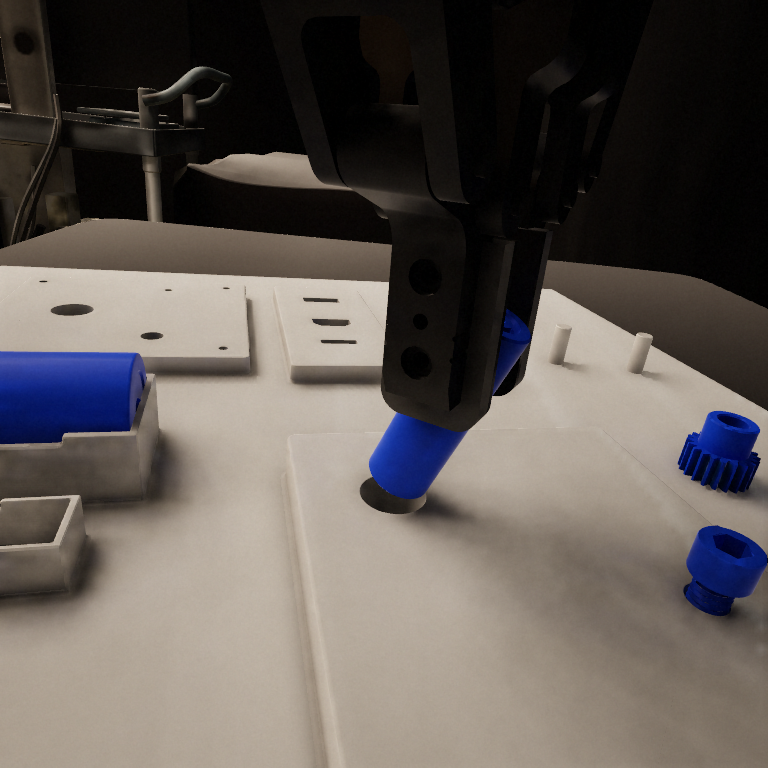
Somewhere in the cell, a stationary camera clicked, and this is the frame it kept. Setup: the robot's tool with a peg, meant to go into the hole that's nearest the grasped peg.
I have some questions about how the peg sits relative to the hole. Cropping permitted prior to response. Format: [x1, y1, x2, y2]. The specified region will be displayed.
[300, 390, 470, 560]
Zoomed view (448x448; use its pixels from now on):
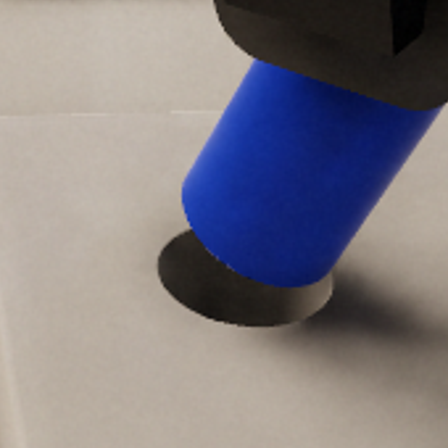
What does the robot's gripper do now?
Swing the peg's tail end 19 deg left and 9 deg away from the camera, pivoting on its lower end. Move the peg 0.6 mm left. Then push it straight in.
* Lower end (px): [258, 222]
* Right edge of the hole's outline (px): [332, 283]
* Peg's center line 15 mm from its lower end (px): [328, 112]
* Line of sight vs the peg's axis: 51 deg
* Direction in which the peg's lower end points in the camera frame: [-0.41, 0.75, 0.53]
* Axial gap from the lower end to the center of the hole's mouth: 5.7 mm
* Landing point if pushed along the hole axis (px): [251, 272]
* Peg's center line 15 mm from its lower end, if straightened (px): [276, 84]
